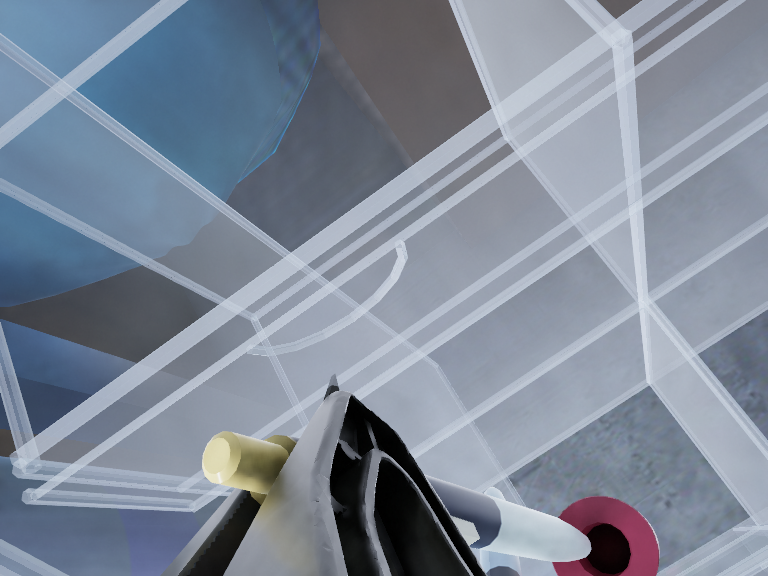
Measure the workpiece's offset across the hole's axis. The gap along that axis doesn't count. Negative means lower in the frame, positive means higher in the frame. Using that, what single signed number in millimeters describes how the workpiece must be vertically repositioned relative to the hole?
-0.6 mm

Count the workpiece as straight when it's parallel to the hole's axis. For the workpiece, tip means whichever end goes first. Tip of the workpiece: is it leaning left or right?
Right.

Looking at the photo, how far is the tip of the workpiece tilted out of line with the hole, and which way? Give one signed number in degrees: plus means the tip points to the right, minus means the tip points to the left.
11°

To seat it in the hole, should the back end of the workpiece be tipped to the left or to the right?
right

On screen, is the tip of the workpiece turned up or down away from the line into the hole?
down

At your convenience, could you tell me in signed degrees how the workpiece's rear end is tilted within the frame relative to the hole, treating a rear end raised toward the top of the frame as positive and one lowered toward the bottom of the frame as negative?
+5°

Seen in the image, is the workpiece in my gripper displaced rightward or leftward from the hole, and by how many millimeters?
Leftward, 4.2 mm
